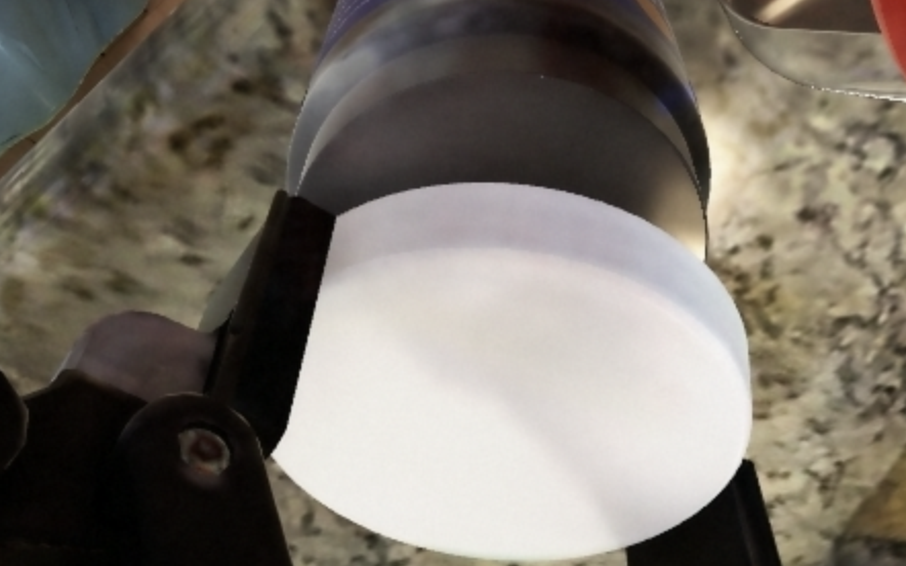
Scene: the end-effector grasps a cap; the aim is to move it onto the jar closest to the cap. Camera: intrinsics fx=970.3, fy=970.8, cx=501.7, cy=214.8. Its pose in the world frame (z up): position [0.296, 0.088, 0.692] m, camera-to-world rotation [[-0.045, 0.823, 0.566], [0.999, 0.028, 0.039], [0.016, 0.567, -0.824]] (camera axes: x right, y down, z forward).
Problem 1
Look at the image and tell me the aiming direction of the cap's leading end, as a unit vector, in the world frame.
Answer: [-0.13, 0.11, -0.99]
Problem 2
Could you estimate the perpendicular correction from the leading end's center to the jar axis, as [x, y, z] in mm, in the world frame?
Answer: [-10.8, -0.8, 0.0]
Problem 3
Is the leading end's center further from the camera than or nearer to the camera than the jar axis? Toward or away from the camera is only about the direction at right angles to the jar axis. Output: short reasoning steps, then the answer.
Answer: Leading end at [501, 364], jar at [498, 263]
Gap along the axis ≈ 8.7 mm
Pushed straight on, it lands at [500, 322]
Its miss has a component of 59.8 px further from the camera
Scale that way ≈ 5.51 px/mm
Offset = 59.8 / 5.51 = 10.9 mm
Answer: further
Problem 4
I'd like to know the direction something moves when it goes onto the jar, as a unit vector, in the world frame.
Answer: [0.00, 0.00, -1.00]
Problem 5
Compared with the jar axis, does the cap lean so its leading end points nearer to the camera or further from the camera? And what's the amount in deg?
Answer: 7 degrees nearer
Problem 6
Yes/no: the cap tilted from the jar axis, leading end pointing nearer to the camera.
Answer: yes
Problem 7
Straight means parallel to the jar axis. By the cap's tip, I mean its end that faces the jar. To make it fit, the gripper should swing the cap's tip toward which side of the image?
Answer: Left
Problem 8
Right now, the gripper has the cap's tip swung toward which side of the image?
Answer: Right
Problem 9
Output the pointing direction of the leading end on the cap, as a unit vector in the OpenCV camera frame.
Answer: [0.10, -0.66, 0.74]
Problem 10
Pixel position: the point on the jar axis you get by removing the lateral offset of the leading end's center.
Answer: [499, 303]
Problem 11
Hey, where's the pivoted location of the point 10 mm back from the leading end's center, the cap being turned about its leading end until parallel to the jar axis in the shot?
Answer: [502, 418]
